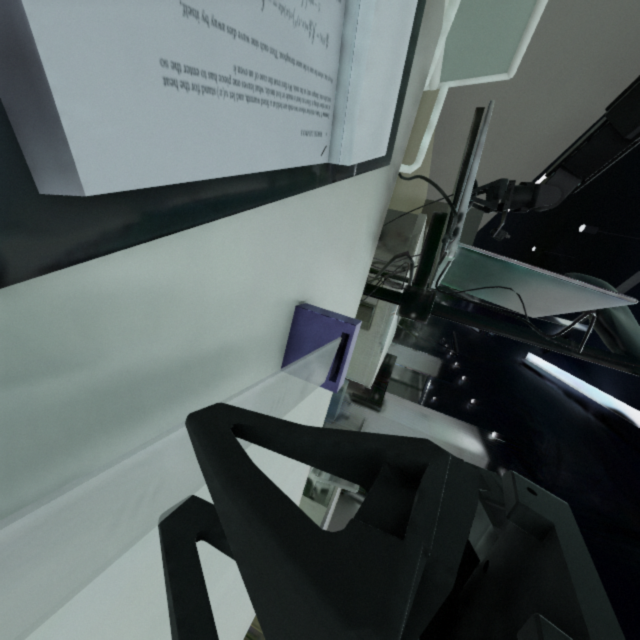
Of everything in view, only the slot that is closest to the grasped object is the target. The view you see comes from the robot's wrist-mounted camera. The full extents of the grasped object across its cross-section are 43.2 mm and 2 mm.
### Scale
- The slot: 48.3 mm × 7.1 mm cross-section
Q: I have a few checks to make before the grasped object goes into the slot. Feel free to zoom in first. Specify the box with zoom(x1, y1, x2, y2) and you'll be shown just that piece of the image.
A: zoom(240, 290, 410, 460)
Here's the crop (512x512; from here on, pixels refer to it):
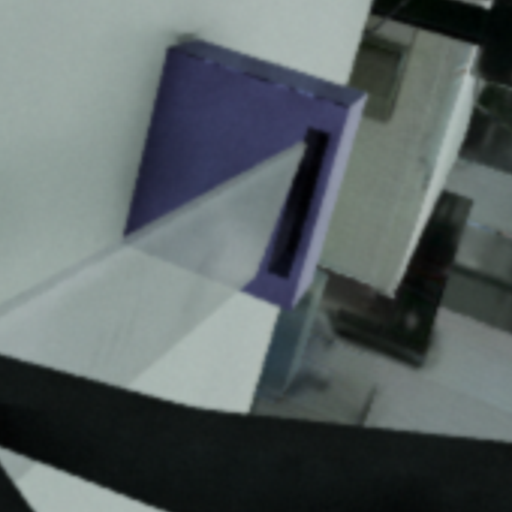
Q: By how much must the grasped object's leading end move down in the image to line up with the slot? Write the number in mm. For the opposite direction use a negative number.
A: +3
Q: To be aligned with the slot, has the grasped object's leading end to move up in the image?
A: No
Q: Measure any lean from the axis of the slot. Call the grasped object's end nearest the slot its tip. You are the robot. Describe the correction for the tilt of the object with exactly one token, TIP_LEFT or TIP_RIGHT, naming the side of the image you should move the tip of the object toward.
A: TIP_LEFT
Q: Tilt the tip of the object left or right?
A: Left
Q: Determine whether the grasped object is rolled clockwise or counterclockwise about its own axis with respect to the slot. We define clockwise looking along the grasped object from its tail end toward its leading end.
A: Clockwise
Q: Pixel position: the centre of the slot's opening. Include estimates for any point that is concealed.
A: x=298, y=204
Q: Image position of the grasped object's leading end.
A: x=277, y=210
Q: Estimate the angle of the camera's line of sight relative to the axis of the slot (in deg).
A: 22 degrees
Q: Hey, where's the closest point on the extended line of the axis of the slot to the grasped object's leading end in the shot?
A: x=282, y=220
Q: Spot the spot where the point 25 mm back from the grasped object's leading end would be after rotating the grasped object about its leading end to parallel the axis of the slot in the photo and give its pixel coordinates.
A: x=249, y=237
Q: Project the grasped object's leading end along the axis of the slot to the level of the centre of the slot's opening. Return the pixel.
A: x=293, y=195
